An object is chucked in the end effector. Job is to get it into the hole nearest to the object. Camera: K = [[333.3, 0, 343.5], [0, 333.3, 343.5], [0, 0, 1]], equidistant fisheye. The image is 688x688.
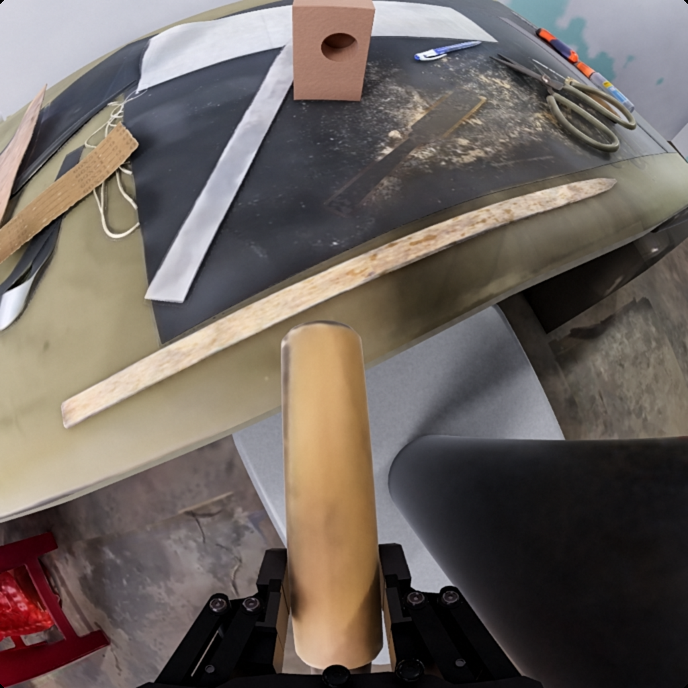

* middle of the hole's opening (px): (339, 47)
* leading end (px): (321, 334)
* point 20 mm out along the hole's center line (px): (340, 56)
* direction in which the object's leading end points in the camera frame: [-0.06, -0.90, 0.43]
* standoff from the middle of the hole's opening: 264.9 mm
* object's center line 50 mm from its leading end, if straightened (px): (325, 460)
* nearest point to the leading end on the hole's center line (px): (360, 339)
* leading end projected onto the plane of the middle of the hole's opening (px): (320, 38)
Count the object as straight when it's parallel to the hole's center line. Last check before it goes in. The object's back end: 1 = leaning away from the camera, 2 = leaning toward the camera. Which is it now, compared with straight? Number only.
2
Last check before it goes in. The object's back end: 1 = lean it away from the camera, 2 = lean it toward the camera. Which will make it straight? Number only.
1
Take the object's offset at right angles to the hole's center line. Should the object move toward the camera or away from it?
away
